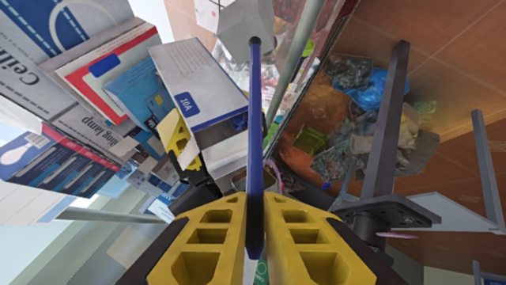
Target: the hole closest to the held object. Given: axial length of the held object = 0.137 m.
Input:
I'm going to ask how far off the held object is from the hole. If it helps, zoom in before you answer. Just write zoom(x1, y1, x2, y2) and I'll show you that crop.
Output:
zoom(210, 0, 310, 100)
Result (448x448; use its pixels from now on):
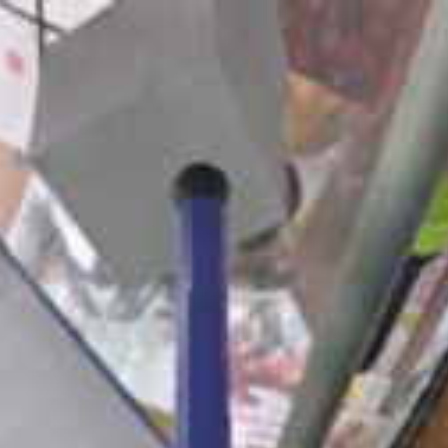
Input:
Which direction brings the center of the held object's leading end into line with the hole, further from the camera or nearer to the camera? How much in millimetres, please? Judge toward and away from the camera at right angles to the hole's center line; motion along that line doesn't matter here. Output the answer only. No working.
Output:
further, 7.5 mm
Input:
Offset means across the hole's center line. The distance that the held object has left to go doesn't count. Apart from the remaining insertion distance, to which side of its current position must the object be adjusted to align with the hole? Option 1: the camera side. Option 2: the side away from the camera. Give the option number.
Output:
2
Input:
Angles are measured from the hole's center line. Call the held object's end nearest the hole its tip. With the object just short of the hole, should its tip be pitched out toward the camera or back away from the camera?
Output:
Back away from the camera
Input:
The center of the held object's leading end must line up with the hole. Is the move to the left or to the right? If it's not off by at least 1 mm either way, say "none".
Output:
none
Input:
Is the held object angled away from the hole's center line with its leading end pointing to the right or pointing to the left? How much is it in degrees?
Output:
0 degrees
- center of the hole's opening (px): x=200, y=192
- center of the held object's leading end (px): x=202, y=215
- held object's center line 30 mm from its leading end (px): x=202, y=364
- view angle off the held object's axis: 43 degrees
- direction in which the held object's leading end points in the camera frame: [0.01, -0.95, 0.31]
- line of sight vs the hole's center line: 35 degrees
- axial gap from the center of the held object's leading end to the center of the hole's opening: 16.6 mm
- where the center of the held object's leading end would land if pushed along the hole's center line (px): x=203, y=152
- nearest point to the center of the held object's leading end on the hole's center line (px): x=200, y=254
